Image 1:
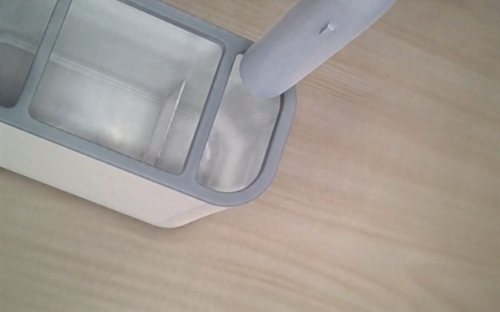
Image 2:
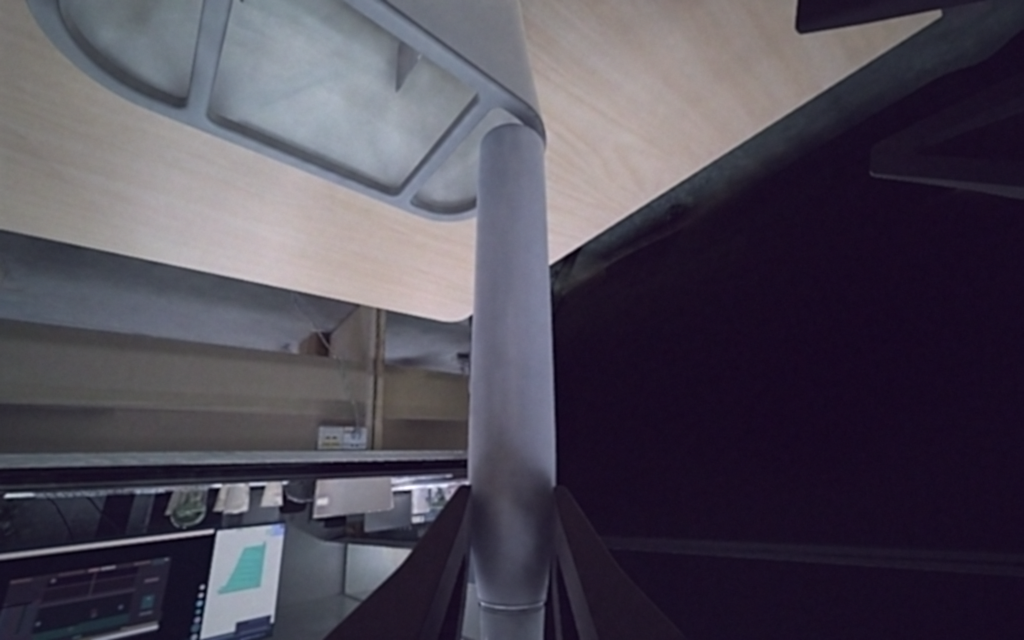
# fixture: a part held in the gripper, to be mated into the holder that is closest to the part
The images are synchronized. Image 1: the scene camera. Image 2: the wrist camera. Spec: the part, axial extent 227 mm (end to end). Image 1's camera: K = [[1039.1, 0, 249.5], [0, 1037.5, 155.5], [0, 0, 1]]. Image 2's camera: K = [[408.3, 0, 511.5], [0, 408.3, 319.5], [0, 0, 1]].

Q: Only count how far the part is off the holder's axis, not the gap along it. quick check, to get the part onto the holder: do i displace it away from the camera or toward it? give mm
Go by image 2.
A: away from the camera, 19 mm
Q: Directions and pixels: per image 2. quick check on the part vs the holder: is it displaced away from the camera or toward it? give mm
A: toward the camera, 19 mm
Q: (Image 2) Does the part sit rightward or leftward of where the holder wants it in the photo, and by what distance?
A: Rightward, 16 mm
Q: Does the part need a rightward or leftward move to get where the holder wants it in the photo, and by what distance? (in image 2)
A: Leftward, 16 mm
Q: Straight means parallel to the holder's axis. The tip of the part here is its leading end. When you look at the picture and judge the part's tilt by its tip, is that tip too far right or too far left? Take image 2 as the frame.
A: The tip is too far right.
